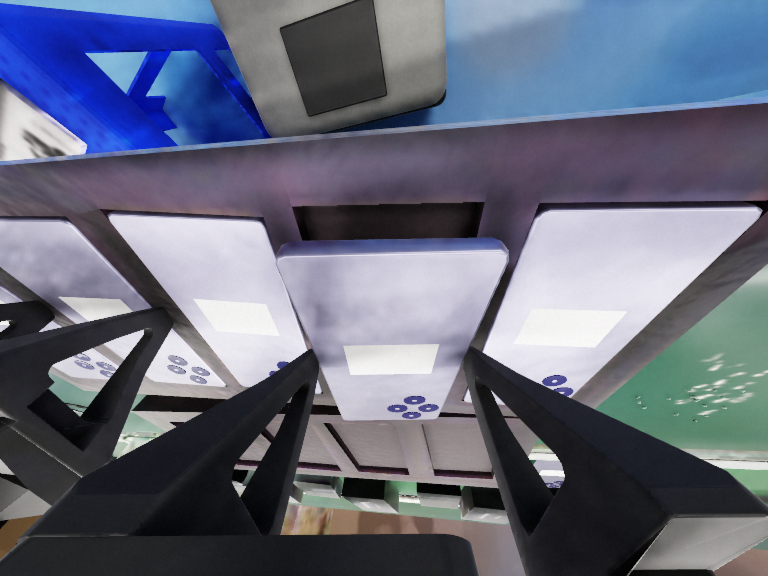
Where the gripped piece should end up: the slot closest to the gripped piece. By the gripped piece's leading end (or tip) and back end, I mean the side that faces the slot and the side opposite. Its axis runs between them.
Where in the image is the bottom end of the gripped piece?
(390, 359)
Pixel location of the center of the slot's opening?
(391, 335)
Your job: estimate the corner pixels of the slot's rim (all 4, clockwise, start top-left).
(290, 205), (486, 200), (440, 398), (349, 393)
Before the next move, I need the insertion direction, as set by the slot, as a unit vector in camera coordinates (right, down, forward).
[0.09, -0.64, 0.77]
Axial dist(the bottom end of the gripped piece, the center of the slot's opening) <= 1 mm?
No
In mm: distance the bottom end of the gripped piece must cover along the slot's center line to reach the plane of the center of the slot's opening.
15.0 mm
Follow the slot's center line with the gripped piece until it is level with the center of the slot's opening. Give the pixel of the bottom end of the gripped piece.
(391, 338)
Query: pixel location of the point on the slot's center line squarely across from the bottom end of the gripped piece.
(389, 356)
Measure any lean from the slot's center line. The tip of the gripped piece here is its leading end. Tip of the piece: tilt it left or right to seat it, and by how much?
Right by 6°
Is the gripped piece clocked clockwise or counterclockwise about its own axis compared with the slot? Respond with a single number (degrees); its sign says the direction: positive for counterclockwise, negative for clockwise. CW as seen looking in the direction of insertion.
-2
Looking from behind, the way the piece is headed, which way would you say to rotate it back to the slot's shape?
Counterclockwise.
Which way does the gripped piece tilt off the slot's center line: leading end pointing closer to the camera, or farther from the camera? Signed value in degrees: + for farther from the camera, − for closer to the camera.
-4
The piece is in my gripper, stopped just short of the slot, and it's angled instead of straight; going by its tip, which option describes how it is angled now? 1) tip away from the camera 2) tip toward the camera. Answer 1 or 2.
2
